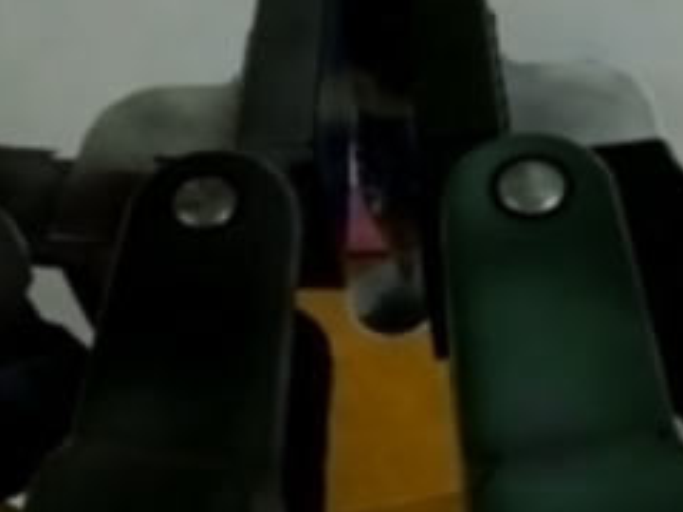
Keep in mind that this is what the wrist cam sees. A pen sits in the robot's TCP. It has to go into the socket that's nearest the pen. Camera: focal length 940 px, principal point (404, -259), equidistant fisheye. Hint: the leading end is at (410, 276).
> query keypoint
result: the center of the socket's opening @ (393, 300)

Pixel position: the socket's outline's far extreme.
(389, 267)
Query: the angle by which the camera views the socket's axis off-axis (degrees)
31.0 degrees
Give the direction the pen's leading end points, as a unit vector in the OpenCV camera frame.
[0.05, 0.87, 0.49]
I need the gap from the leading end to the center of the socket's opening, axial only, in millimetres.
5 mm
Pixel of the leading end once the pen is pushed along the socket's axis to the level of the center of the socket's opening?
(412, 290)
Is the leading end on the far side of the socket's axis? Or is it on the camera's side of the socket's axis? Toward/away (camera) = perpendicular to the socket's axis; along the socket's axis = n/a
Far side
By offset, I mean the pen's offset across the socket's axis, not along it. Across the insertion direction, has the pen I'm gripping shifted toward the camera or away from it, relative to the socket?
It has shifted away from the camera.
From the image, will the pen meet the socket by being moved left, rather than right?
Yes
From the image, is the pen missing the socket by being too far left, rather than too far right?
No
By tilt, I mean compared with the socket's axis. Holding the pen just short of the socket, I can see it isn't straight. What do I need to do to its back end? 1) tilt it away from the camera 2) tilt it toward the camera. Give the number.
1
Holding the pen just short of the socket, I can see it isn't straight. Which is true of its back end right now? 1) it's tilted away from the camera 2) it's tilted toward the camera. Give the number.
2
